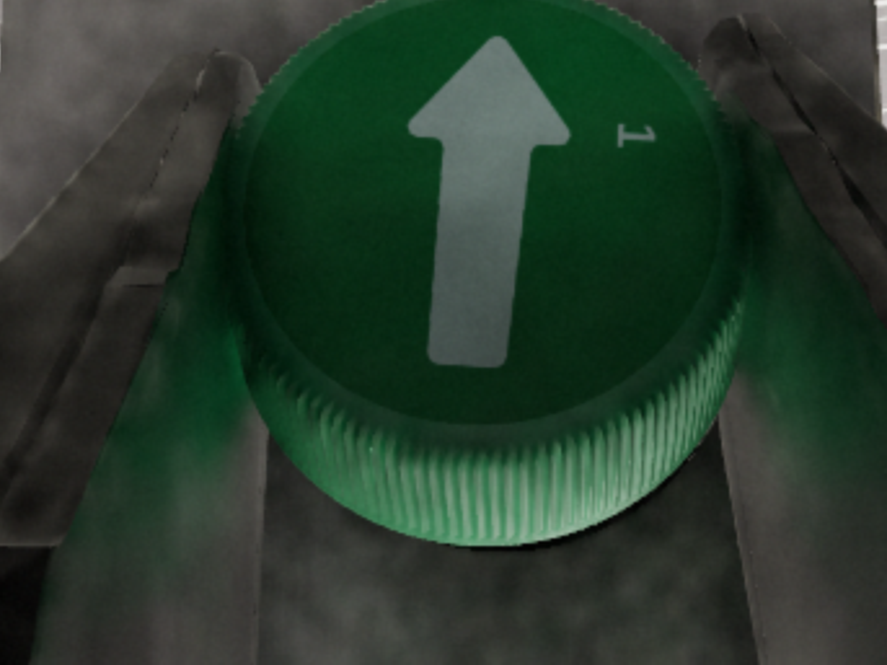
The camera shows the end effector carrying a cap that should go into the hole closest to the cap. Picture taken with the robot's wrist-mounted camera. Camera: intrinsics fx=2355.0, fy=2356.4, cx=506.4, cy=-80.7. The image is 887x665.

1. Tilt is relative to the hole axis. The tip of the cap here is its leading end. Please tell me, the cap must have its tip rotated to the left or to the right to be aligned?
To the left.
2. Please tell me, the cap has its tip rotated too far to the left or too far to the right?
Too far to the right.
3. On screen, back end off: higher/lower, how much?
Higher, 15°
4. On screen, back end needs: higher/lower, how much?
Lower, 15°
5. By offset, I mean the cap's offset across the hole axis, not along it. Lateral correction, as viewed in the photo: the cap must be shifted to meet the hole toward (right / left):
Right
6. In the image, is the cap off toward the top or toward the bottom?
Bottom
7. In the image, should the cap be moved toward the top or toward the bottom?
Top
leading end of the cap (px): [489, 299]
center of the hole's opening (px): [502, 307]
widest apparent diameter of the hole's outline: 475 px
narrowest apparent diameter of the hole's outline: 471 px
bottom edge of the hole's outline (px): [501, 552]
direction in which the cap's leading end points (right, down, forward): [0.02, 0.56, 0.83]
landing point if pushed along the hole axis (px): [490, 354]
